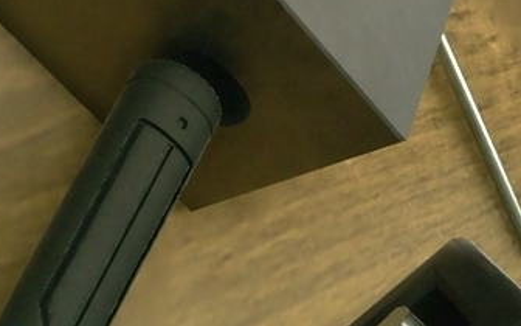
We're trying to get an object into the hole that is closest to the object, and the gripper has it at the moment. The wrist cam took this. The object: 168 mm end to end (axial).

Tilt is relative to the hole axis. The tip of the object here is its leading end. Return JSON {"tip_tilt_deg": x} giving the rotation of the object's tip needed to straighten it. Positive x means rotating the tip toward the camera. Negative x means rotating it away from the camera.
{"tip_tilt_deg": -7}
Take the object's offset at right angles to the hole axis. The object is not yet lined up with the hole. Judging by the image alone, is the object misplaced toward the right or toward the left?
Toward the left
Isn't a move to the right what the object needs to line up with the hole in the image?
Yes
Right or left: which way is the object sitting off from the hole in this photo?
left
